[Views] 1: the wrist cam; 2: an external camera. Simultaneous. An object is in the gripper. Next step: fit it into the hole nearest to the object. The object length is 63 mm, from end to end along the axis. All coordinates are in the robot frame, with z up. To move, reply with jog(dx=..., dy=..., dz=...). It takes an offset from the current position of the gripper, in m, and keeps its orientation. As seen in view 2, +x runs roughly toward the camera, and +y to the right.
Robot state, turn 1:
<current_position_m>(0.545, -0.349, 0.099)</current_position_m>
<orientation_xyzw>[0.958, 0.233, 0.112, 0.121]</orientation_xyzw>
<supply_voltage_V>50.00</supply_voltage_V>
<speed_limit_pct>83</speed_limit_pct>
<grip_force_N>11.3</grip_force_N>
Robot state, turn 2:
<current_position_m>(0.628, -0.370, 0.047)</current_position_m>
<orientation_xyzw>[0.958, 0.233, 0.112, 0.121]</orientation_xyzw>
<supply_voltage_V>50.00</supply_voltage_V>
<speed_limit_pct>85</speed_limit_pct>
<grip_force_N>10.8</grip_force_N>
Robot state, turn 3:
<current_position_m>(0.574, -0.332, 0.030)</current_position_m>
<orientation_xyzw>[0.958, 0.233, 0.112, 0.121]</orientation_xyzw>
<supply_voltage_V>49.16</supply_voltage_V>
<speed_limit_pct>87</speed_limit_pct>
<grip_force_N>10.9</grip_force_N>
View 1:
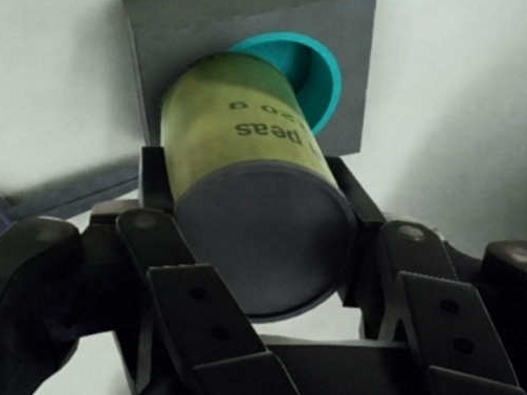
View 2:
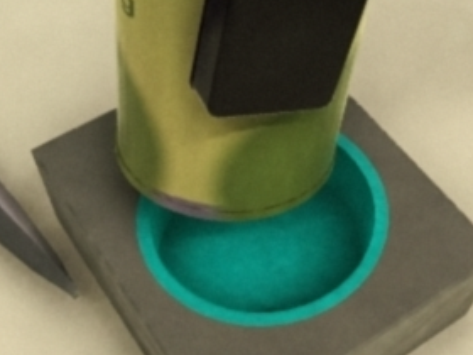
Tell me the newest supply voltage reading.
49.16 V
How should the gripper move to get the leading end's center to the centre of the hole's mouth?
jog(dx=0.011, dy=0.008, dz=-0.005)
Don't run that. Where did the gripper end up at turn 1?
(0.545, -0.349, 0.099)
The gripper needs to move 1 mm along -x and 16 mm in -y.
jog(dx=-0.001, dy=-0.016, dz=0.000)
